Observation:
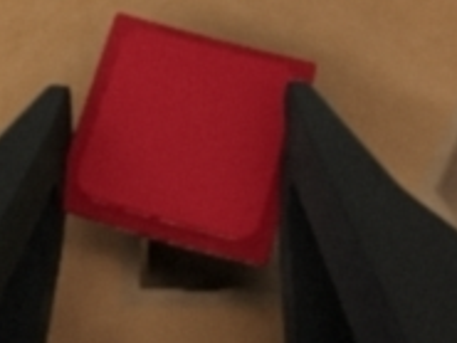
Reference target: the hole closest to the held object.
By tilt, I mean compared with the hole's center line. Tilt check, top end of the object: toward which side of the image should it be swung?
Left
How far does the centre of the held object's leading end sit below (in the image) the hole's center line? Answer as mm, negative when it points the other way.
-6.0
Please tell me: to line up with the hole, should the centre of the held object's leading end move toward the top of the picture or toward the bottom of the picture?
down
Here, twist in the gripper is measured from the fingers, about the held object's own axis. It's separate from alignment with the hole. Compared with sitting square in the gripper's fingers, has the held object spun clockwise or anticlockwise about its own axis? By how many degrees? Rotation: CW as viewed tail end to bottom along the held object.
13° clockwise
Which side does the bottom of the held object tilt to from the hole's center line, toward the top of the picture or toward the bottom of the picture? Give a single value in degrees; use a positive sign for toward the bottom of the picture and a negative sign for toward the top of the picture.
-3
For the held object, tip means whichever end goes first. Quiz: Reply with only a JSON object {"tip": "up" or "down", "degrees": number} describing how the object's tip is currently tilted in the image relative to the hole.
{"tip": "up", "degrees": 3}
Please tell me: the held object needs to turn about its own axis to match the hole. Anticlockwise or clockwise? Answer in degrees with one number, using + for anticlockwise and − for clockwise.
15
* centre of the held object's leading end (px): (186, 146)
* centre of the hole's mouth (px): (232, 203)
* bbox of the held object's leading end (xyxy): [57, 29, 307, 266]
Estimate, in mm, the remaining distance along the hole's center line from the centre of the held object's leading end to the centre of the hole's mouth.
Hard to tell from nearly end-on: about 17 to 33 mm. A look from the side would help.
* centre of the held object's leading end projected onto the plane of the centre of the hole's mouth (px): (201, 173)
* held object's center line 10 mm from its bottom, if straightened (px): (179, 132)
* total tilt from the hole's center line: 8°
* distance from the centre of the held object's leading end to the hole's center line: 8.2 mm
